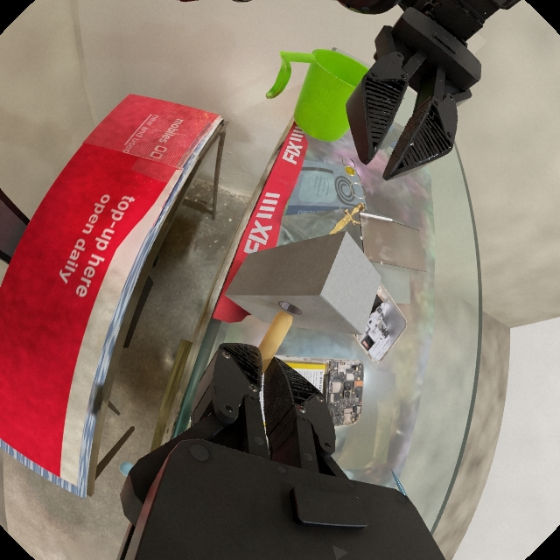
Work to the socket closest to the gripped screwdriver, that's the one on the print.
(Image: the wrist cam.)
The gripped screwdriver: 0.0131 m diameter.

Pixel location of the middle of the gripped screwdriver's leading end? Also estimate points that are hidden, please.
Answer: [287, 313]

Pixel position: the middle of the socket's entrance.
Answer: [290, 308]

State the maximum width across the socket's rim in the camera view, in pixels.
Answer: 23

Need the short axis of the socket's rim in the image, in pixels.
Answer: 7

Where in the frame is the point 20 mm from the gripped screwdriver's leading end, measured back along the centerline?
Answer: [273, 337]

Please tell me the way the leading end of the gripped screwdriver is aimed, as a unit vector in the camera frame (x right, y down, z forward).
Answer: [0.48, -0.87, 0.15]

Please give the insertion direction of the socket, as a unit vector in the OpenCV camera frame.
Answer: [0.42, -0.82, 0.38]

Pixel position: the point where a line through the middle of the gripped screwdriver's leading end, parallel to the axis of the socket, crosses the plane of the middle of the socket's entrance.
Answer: [289, 309]

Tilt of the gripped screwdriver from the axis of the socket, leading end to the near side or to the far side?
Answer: near side

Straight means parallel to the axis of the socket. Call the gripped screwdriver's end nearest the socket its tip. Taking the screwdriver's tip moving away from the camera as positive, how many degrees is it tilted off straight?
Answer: -14°

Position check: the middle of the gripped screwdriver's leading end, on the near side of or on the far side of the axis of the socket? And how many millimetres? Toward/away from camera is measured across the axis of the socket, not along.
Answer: Unclear from this view: somewhere between 1.0 mm to the near side and 9.0 mm to the far side. I'd look again from closer, or from another side.

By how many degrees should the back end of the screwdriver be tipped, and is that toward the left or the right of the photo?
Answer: 3°, toward the right.

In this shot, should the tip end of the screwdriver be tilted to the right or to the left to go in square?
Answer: It should be tilted to the left.

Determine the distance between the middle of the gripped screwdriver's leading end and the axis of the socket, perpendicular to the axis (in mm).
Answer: 3.0
